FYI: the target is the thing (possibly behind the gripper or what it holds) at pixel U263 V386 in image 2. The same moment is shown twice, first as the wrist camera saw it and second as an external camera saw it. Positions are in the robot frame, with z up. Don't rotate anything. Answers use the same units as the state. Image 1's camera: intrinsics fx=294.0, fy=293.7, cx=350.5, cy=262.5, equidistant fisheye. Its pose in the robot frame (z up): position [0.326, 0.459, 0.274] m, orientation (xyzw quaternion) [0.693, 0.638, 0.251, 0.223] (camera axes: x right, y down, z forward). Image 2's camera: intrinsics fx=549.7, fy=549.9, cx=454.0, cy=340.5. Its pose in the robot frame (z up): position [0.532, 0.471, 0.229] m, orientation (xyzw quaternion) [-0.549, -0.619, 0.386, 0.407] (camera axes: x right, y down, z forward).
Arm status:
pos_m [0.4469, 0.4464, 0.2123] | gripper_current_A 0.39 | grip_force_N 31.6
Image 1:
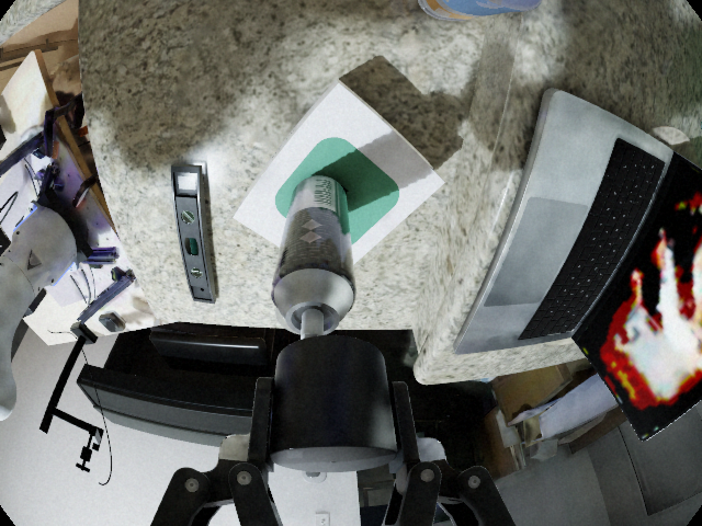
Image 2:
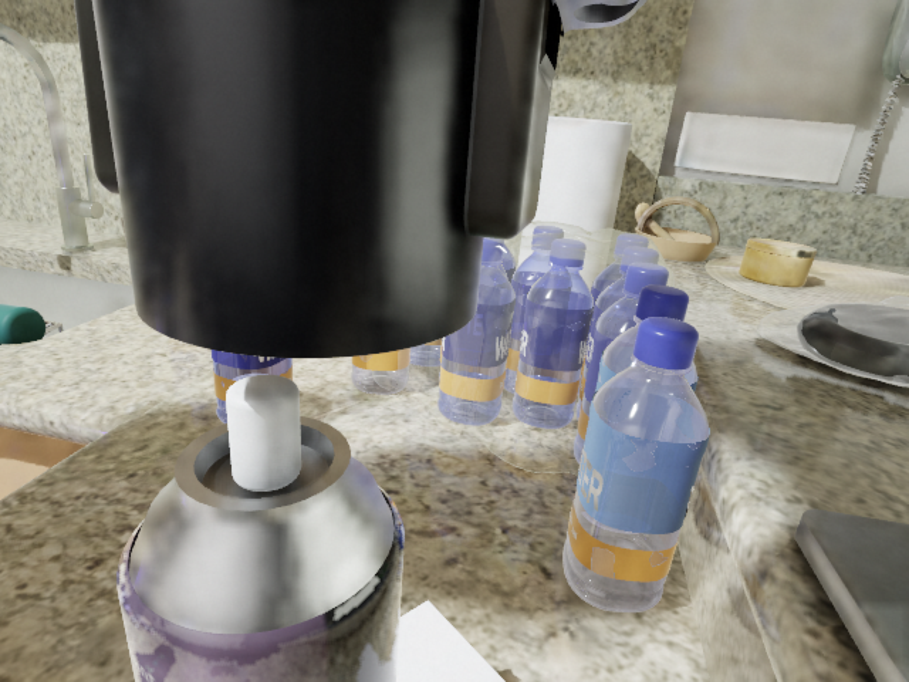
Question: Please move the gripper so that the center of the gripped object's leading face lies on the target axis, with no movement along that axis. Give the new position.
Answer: [0.4479, 0.4369, 0.2123]
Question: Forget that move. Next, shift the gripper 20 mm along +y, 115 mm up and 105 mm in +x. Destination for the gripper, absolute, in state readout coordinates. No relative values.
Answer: [0.5519, 0.4664, 0.3273]
